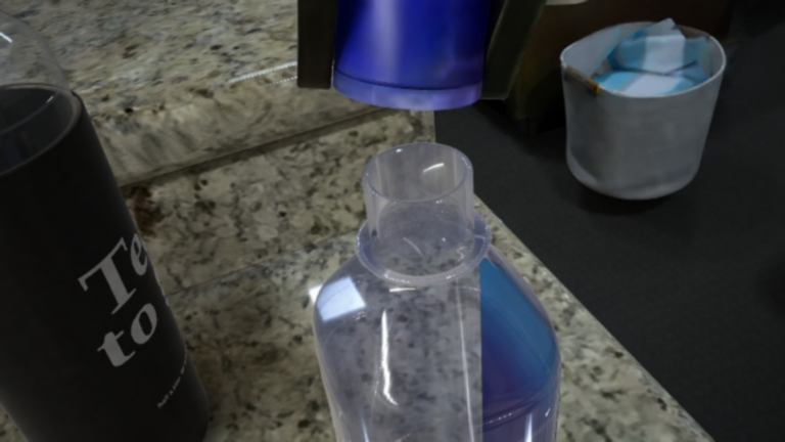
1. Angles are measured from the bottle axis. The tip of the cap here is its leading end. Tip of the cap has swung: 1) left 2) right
1
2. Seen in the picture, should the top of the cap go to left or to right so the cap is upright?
left
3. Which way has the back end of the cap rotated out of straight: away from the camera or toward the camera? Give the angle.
Away from the camera, 12°
